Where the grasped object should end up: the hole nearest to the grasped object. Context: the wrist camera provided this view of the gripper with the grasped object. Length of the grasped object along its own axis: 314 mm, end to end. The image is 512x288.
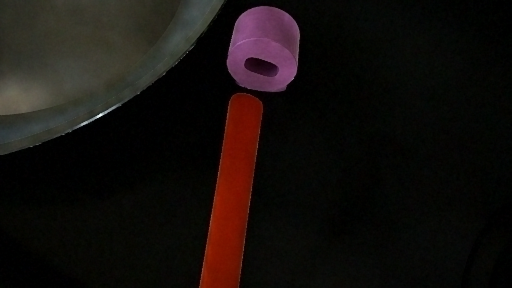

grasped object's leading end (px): (247,96)
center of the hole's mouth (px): (261,67)
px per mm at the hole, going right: 2.0
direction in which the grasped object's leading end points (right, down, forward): [0.10, -0.85, 0.52]
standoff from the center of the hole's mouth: 0.014 m
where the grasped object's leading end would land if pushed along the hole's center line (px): (251,75)

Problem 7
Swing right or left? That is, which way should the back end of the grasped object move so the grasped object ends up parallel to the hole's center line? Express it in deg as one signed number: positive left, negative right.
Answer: 1

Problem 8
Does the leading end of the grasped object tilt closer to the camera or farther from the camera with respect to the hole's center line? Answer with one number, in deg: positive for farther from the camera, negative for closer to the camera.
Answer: -1

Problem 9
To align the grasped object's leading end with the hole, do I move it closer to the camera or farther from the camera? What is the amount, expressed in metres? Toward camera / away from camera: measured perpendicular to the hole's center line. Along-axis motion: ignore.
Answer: closer, 0.007 m

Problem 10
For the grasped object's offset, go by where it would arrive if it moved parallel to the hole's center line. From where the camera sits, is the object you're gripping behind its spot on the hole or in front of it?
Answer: Behind
